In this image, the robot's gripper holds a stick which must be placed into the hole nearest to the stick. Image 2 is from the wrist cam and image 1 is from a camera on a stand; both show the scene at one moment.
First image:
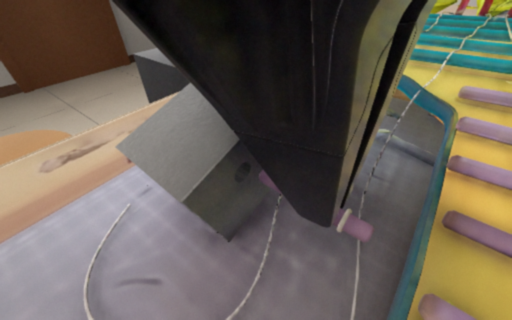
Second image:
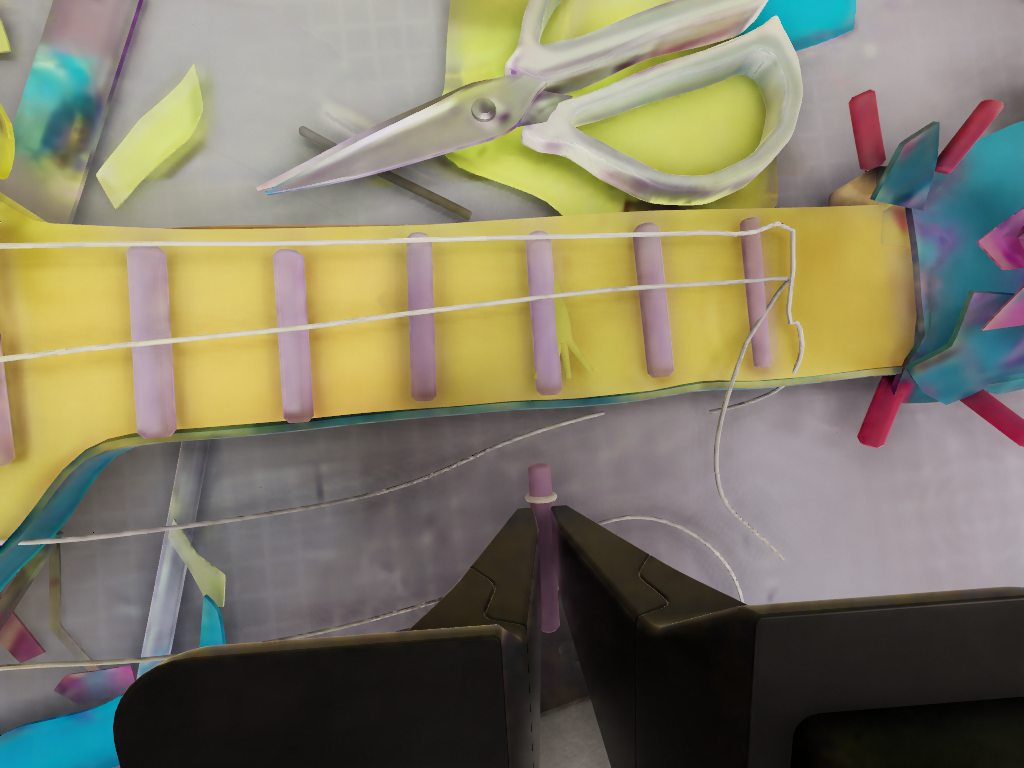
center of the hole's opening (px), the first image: [242, 172]
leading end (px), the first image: [262, 174]
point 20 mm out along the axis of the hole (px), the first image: [289, 200]
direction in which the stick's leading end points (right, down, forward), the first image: [-0.77, -0.41, 0.49]
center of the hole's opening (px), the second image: [576, 650]
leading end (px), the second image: [548, 628]
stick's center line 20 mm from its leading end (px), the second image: [543, 545]
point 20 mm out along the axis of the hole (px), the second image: [571, 564]
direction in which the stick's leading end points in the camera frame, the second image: [0.06, 1.00, -0.02]
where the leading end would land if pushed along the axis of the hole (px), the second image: [549, 645]
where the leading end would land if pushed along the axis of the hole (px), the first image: [253, 169]

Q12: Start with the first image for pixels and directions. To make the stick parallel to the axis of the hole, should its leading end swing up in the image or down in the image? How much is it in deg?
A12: up, 0.6°

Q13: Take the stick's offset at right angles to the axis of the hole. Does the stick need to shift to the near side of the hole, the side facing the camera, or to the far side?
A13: near

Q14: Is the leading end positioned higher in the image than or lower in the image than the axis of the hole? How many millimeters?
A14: higher, 3 mm

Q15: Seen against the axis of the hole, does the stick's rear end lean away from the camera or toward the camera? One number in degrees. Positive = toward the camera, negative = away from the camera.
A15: +0.6
